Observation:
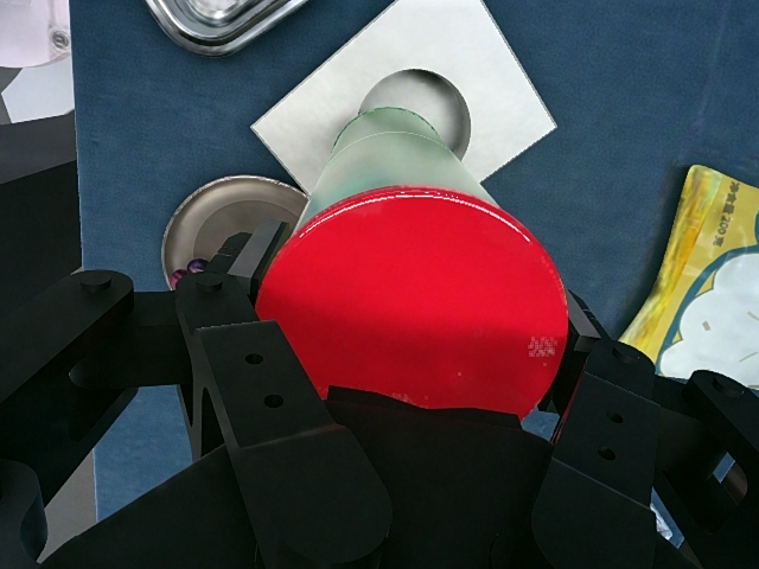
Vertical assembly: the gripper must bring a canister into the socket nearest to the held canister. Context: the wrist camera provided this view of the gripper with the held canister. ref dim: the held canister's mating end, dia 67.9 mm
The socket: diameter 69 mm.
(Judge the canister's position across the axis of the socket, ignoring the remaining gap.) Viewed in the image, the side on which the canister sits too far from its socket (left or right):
Left
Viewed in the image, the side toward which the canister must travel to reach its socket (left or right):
Right
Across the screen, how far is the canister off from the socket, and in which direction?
15.2 mm to the left
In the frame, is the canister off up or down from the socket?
down
